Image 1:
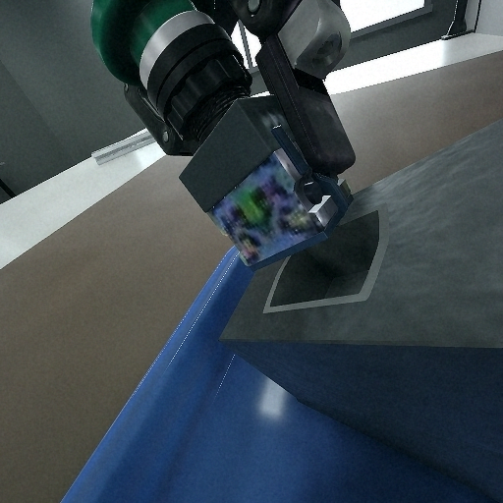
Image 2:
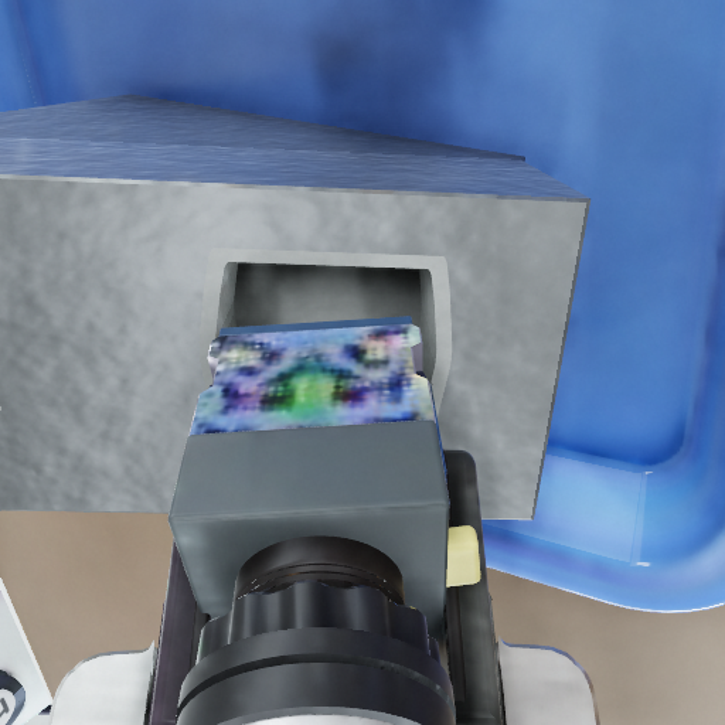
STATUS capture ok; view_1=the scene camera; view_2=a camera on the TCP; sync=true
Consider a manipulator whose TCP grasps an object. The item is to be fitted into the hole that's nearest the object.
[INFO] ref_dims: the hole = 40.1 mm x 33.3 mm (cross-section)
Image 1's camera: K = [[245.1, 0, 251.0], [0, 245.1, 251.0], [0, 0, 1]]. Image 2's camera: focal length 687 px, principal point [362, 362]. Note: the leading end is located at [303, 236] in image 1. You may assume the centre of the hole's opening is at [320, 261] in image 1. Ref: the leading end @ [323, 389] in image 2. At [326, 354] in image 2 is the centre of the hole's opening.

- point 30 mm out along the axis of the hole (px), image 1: [259, 197]
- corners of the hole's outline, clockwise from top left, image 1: [294, 244], [385, 206], [368, 292], [265, 307]
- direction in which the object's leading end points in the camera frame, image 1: [0.59, 0.80, 0.14]
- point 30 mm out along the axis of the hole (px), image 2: [323, 437]
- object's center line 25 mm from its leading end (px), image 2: [321, 504]
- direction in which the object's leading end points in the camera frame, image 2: [-0.03, -0.61, 0.79]
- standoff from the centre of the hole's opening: 11 mm
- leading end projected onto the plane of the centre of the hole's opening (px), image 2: [324, 364]
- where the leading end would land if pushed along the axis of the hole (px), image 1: [322, 256]
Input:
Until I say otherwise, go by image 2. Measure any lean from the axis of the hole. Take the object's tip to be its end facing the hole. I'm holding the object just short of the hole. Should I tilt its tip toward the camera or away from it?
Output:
Away from the camera.
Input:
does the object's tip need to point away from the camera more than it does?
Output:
yes
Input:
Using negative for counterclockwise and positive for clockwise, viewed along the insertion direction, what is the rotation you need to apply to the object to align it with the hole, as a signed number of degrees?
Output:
+6°
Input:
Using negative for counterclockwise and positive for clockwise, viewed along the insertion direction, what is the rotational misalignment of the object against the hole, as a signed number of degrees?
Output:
-6°
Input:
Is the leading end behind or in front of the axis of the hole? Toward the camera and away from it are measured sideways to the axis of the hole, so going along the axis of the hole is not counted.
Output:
behind
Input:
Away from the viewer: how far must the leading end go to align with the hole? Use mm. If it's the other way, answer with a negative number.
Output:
-2
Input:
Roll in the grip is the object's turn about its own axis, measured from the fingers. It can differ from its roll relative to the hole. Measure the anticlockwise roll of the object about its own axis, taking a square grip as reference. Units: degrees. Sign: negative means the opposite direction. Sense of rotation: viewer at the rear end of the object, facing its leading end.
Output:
4
